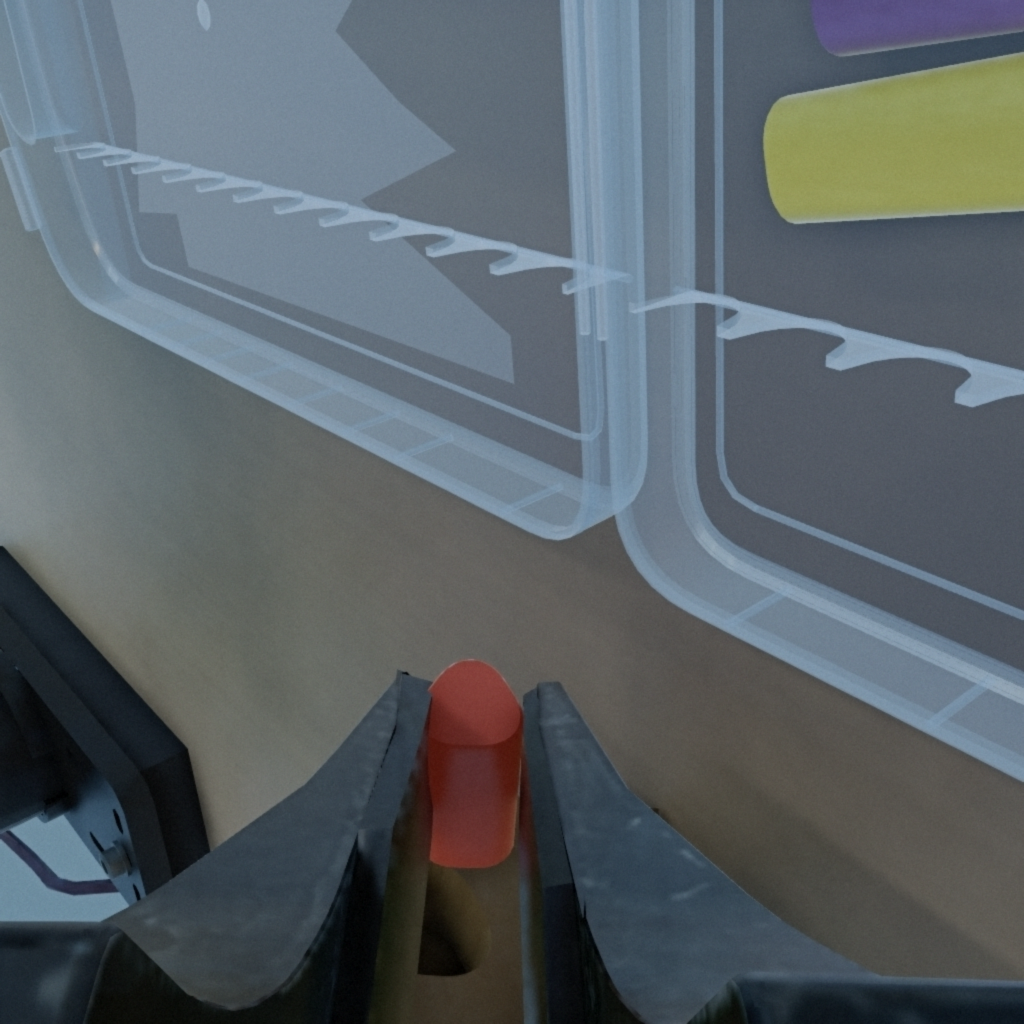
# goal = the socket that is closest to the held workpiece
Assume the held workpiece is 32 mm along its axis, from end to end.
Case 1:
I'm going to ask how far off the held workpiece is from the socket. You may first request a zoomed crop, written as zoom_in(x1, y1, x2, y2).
zoom_in(230, 524, 730, 1024)
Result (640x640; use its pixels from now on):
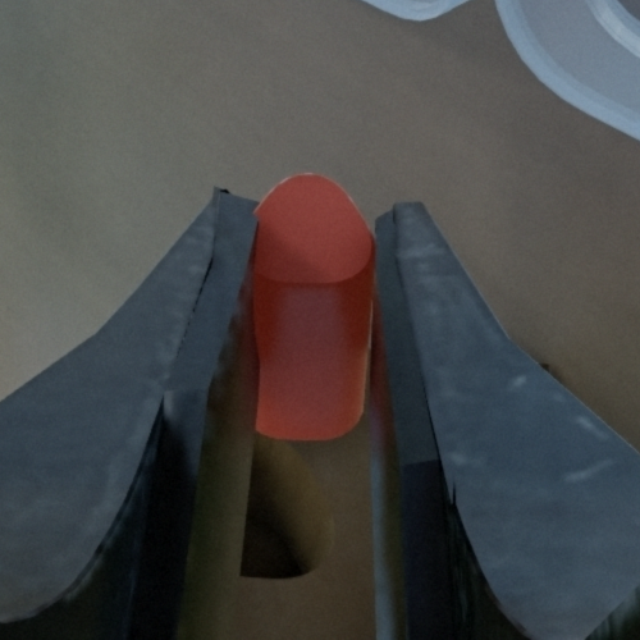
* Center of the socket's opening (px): (256, 509)
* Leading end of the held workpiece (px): (302, 390)
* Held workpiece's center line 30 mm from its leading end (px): (306, 244)
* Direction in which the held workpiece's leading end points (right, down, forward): [-0.04, 0.64, 0.77]
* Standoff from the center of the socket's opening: 21.3 mm
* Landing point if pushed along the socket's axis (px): (279, 492)
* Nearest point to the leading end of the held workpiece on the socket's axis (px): (278, 408)
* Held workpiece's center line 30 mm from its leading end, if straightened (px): (343, 212)
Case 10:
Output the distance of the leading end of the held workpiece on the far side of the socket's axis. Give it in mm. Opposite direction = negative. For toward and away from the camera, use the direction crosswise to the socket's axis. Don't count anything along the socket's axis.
2.8
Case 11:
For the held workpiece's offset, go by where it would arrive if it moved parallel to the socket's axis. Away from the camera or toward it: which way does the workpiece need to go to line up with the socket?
toward
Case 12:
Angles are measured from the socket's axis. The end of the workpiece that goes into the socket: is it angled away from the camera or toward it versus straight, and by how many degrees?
Away from the camera, 8°
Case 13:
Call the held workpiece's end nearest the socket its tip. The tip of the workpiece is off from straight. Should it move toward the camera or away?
toward
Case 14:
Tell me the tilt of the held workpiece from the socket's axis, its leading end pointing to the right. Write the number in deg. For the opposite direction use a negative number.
5
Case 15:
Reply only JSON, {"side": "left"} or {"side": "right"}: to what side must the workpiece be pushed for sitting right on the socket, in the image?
{"side": "left"}
